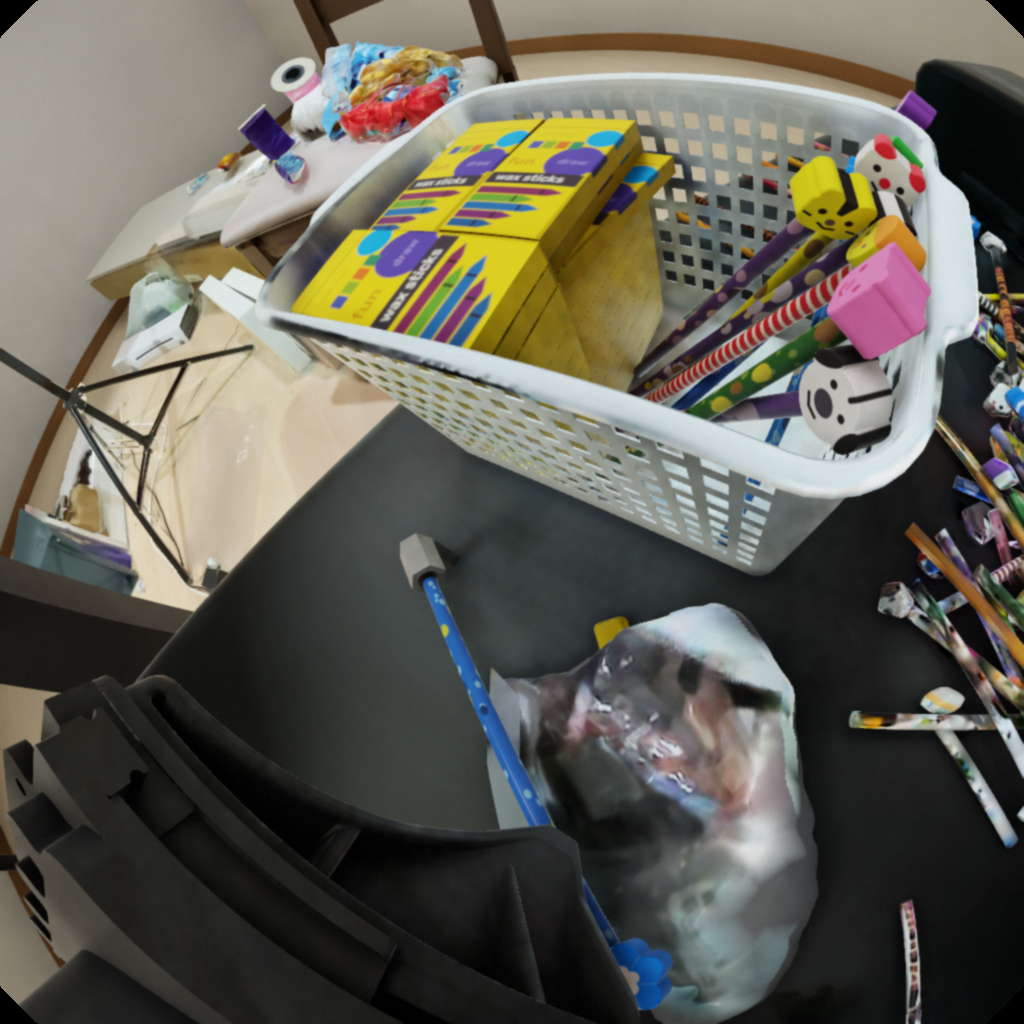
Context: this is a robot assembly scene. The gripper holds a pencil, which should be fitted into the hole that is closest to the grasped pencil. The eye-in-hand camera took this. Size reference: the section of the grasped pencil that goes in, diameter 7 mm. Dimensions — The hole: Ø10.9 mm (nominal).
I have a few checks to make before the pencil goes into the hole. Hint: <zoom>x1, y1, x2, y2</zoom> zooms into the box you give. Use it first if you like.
<zoom>380, 570, 480, 670</zoom>
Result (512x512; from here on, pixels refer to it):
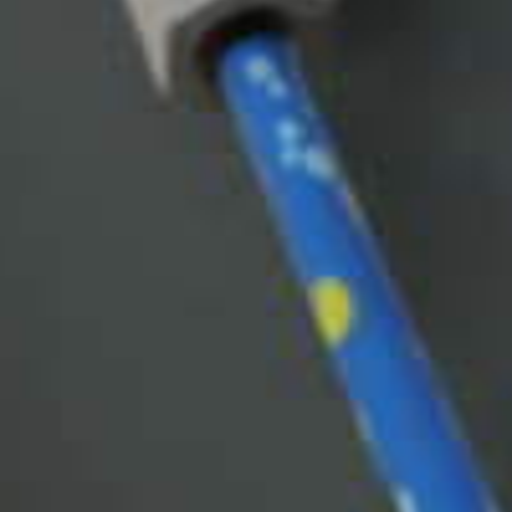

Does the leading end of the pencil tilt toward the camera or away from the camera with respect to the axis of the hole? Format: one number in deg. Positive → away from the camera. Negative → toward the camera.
7

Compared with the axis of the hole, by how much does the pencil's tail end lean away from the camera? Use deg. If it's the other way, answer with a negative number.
-7
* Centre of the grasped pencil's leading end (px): (254, 65)
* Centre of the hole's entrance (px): (250, 49)
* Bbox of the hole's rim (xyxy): [195, 7, 304, 90]
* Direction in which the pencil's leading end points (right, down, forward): [-0.38, -0.48, 0.79]
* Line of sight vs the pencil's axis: 40°
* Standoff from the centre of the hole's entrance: 2.1 mm
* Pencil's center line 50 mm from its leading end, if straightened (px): (435, 480)
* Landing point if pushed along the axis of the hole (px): (248, 50)
